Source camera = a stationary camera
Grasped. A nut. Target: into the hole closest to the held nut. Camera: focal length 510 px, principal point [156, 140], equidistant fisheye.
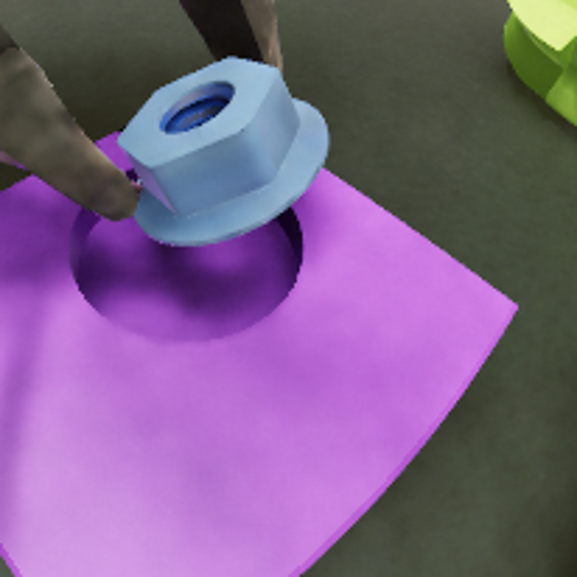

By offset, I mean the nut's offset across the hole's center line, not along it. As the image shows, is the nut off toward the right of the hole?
Yes

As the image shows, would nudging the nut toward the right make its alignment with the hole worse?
Yes

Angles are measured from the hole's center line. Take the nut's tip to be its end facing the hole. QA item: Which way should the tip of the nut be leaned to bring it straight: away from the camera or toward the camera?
The tip should be leaned 8° away from the camera.

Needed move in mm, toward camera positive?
7 mm

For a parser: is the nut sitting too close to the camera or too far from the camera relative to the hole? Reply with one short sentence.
It is too far from the camera.

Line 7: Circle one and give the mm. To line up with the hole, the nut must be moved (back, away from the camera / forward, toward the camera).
Forward, toward the camera, 7 mm

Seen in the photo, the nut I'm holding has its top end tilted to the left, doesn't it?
Yes
